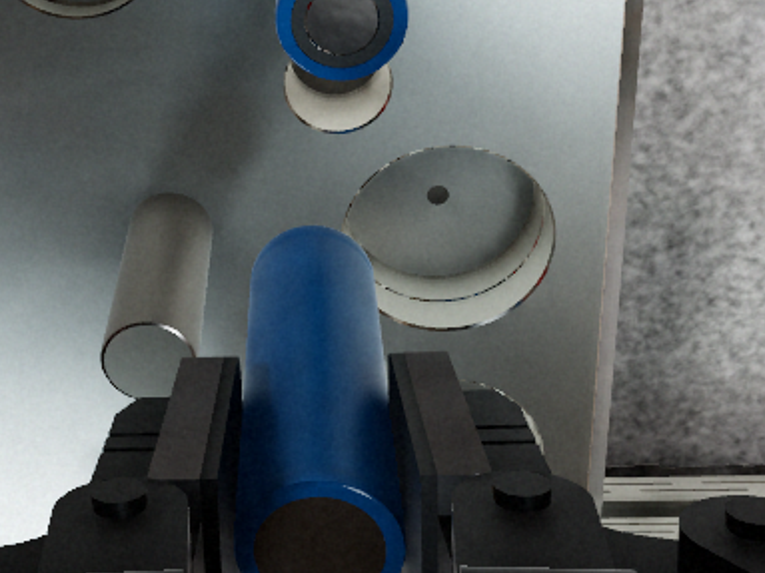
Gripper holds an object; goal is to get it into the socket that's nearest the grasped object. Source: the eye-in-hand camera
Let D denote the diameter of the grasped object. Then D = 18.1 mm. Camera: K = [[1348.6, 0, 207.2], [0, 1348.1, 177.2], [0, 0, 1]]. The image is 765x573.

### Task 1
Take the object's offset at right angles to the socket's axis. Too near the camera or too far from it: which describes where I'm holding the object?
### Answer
Too far from it.

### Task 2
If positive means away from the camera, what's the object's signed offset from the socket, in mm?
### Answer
+10.0 mm

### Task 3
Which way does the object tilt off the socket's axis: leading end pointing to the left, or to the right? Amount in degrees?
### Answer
0 degrees

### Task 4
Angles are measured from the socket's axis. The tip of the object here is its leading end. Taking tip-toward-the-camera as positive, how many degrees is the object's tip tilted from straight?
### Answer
-5 degrees
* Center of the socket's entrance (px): (337, 84)
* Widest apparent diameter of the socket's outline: 106 px
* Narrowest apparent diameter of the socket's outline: 95 px
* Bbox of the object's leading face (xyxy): [250, 222, 373, 332]
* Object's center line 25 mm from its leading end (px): (314, 364)
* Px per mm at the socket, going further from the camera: 5.2
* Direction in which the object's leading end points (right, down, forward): [0.06, -0.38, 0.92]
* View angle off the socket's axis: 23 degrees
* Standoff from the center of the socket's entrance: 49.1 mm
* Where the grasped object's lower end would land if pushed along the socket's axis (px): (307, 137)
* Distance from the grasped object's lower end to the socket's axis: 11.7 mm
